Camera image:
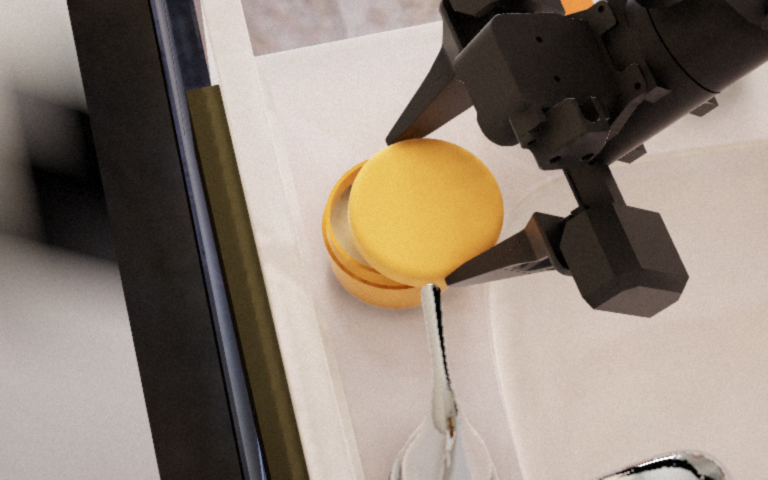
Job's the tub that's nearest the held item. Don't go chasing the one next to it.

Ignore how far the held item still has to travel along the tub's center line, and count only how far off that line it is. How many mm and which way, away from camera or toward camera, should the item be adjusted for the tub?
5.9 mm away from the camera.

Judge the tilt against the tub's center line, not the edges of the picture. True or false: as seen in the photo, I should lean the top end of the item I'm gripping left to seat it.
True

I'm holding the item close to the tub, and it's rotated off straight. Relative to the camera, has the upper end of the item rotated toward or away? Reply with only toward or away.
toward

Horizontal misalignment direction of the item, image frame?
right
